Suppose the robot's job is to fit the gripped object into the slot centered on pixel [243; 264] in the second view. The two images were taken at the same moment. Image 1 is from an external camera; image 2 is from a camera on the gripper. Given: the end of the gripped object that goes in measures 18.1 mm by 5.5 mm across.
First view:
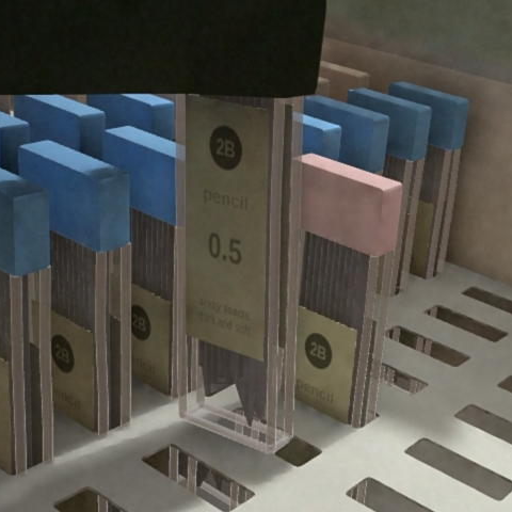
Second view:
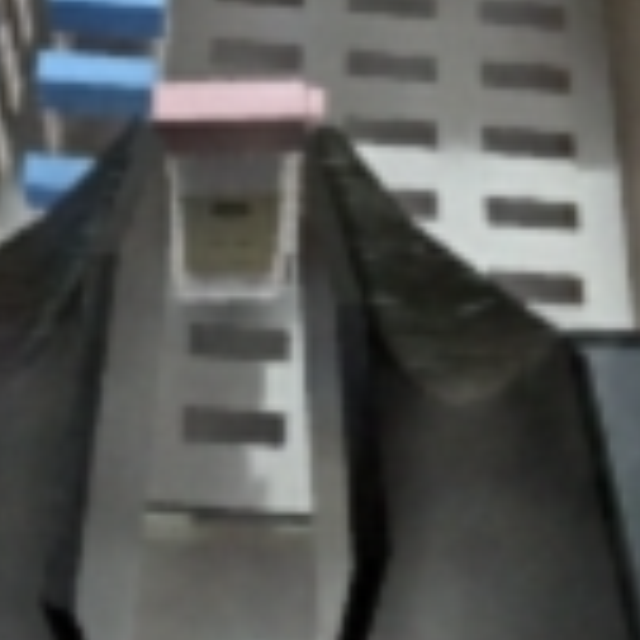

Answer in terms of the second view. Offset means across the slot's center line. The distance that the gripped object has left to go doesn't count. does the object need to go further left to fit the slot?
no
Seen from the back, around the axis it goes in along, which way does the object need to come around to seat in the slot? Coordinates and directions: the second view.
Clockwise
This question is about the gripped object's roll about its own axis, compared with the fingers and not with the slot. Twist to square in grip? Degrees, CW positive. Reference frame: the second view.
+3°
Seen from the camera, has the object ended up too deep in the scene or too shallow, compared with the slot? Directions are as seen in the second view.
Too shallow
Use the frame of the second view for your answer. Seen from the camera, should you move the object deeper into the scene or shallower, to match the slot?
Deeper
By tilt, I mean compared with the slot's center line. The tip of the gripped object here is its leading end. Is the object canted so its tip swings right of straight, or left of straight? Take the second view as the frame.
Right
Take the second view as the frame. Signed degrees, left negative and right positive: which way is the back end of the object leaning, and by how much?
-4°
